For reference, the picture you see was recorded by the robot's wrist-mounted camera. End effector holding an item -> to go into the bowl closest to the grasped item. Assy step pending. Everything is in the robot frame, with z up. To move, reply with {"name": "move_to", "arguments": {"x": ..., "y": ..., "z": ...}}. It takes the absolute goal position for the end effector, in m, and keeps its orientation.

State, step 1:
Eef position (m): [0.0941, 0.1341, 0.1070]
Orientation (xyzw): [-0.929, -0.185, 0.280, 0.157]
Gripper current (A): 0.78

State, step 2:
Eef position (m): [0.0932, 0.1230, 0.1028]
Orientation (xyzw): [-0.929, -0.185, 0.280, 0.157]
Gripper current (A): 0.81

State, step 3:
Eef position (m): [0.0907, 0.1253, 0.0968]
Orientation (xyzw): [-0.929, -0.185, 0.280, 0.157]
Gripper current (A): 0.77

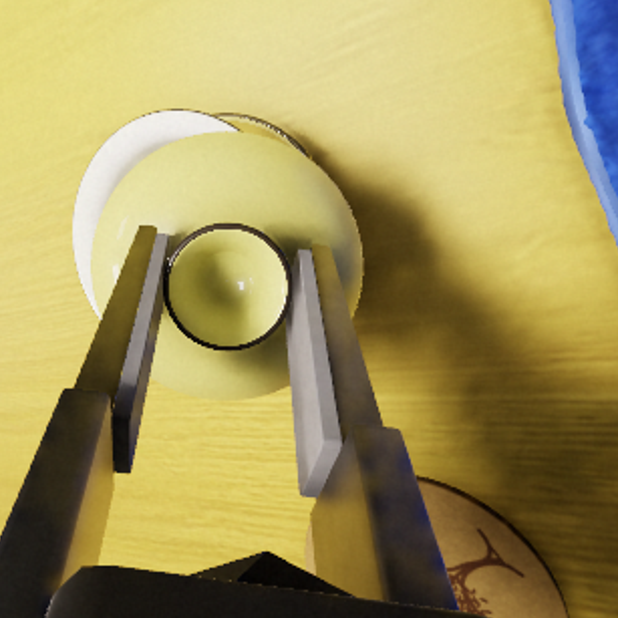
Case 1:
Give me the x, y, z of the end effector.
[0.0907, 0.1253, 0.0968]
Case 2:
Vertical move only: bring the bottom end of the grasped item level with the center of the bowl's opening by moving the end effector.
{"name": "move_to", "arguments": {"x": 0.0907, "y": 0.1253, "z": 0.0780}}
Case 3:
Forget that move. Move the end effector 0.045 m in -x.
{"name": "move_to", "arguments": {"x": 0.0457, "y": 0.1253, "z": 0.0968}}
